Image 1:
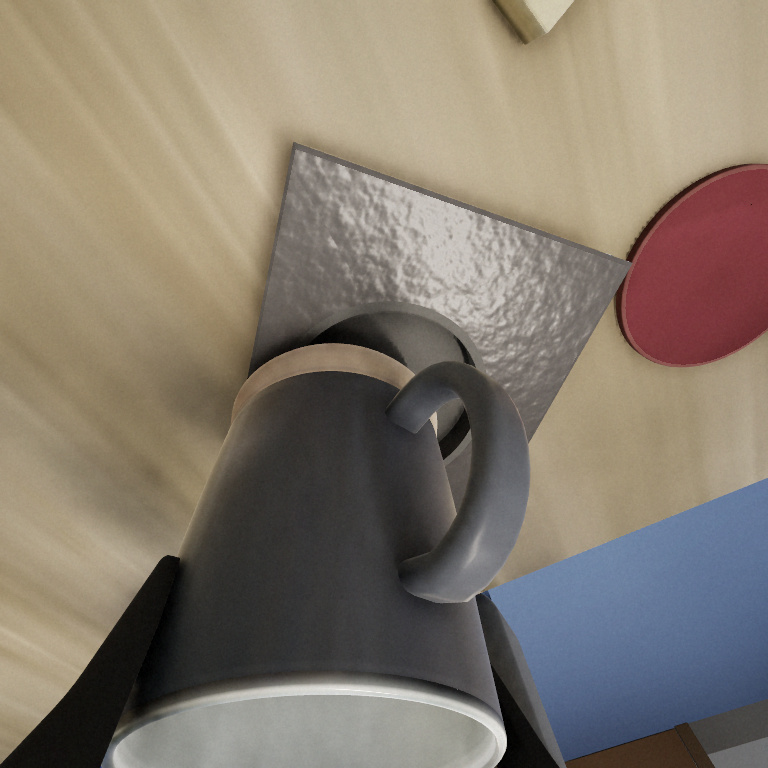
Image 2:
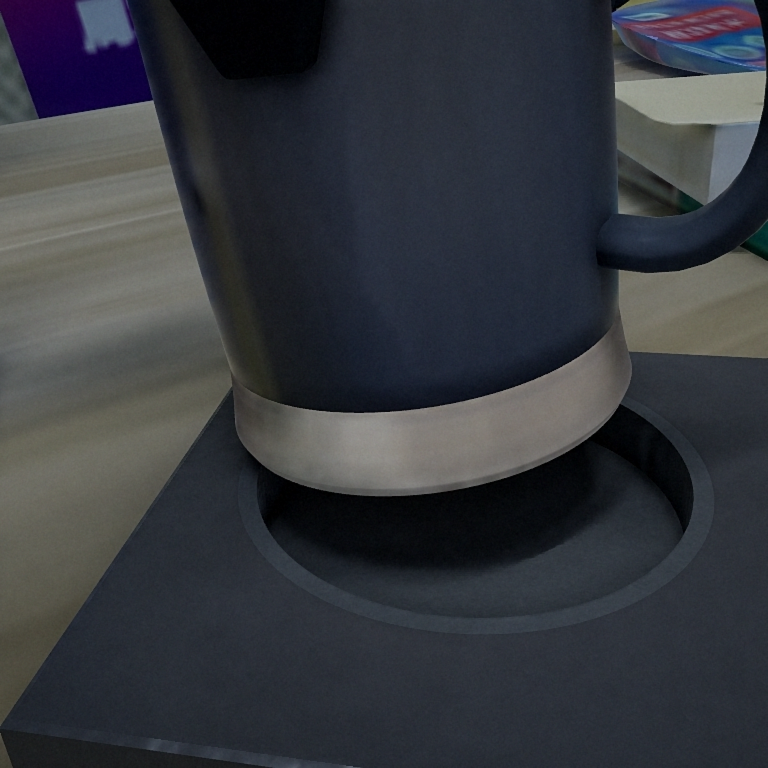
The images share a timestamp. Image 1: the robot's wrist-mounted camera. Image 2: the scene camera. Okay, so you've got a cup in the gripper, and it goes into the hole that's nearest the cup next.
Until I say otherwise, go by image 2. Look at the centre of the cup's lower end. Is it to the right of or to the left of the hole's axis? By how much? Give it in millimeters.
8.0 mm left

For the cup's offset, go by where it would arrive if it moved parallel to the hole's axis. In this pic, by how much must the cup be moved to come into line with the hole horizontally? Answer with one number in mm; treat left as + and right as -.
-8.0 mm

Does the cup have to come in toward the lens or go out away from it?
in

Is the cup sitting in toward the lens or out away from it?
out

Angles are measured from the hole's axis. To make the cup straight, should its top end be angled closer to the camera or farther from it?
It should be angled closer to the camera.

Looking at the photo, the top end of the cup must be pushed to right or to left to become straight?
right

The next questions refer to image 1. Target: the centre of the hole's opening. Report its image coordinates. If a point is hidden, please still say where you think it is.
[383, 407]

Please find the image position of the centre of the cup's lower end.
[336, 427]

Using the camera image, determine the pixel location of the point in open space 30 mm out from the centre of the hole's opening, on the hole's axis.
[391, 451]

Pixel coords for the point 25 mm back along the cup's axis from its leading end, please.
[333, 474]

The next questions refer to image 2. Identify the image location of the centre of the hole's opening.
[470, 469]

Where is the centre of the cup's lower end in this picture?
[430, 393]

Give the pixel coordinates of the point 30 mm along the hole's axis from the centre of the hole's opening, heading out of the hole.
[471, 333]

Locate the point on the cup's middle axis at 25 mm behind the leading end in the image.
[412, 284]

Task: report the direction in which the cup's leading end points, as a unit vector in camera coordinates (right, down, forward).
[0.17, 0.88, 0.44]

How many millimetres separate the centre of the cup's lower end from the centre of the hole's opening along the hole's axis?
6.6 mm

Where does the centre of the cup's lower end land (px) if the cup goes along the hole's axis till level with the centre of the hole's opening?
[431, 419]

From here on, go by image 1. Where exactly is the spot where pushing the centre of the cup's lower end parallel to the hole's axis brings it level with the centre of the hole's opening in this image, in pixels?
[336, 418]

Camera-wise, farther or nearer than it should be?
Farther

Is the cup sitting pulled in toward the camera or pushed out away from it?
Pushed out away from the camera, 3.4 mm.

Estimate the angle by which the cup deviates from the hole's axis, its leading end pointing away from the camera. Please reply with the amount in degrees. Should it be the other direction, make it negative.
-7

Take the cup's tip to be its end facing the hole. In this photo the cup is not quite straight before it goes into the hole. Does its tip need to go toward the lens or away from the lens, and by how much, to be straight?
Away from the lens, 7°
